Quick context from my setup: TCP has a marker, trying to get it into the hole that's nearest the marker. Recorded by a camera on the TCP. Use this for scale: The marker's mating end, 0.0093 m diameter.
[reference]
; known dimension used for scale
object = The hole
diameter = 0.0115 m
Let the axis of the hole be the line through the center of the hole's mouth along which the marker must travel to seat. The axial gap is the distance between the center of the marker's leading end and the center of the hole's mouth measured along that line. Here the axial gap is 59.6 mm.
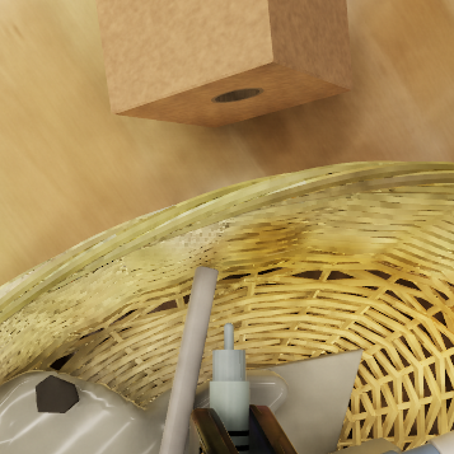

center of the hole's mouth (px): (237, 95)
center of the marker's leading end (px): (228, 322)
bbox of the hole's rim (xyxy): [215, 88, 259, 101]
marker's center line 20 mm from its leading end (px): (229, 392)
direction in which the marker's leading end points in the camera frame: [0.00, -1.00, 0.08]
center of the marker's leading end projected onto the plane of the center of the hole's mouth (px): (203, 105)
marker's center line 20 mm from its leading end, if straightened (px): (236, 390)
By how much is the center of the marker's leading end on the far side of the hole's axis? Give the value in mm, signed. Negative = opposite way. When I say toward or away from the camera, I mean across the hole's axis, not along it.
4
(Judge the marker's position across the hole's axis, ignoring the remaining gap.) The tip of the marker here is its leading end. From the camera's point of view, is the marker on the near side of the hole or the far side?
The far side.
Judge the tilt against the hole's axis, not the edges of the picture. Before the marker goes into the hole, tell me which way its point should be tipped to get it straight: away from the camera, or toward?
Toward
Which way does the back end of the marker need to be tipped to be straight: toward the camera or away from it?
The back end needs to be tipped away from the camera.
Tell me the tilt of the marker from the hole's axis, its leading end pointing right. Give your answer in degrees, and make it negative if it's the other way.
6
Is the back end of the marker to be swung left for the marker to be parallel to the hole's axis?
no
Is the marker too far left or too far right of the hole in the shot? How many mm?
Left, 9 mm
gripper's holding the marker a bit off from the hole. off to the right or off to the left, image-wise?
to the left
